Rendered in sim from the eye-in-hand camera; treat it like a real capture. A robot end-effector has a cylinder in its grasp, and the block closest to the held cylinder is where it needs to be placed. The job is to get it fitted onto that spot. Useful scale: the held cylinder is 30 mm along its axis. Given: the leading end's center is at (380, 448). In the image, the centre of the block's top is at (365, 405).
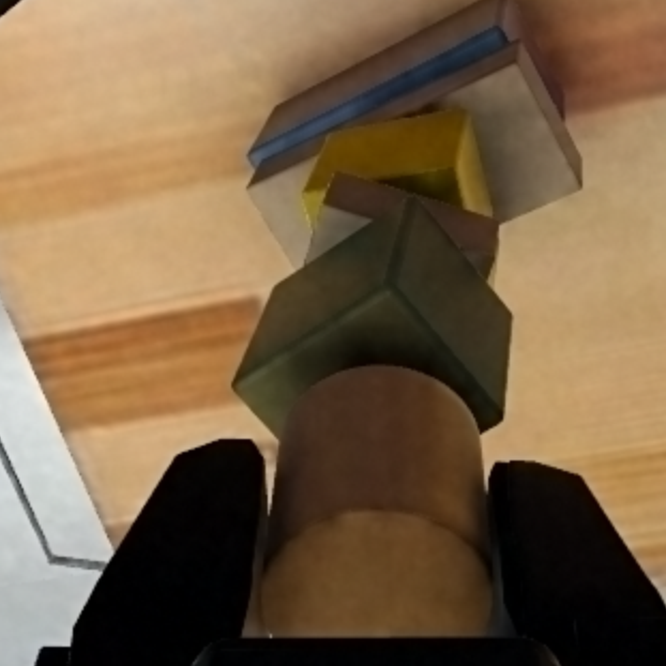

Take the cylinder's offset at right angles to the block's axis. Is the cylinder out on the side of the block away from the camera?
Yes
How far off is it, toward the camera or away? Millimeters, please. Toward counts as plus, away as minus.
-1.6 mm
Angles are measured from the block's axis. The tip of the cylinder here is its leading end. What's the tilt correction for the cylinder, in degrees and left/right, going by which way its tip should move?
7° right
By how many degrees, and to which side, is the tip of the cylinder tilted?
7° to the left
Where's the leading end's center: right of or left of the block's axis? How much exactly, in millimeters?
3.4 mm right
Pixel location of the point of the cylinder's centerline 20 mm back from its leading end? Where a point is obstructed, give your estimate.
(378, 544)
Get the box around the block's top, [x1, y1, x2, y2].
[225, 282, 507, 516]
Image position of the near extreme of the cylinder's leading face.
(400, 364)
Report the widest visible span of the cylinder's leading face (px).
202
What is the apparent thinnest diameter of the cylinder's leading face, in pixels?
165
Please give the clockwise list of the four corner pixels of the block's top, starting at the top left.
(225, 387), (389, 282), (507, 423), (343, 516)
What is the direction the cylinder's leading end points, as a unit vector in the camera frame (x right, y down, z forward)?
[-0.01, -0.45, 0.89]
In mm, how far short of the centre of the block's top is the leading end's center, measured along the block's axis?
7.0 mm
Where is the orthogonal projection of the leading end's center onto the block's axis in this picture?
(358, 433)
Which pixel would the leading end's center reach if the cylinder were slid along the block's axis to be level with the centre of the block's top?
(386, 420)
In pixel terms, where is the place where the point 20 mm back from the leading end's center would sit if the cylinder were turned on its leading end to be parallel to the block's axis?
(359, 542)
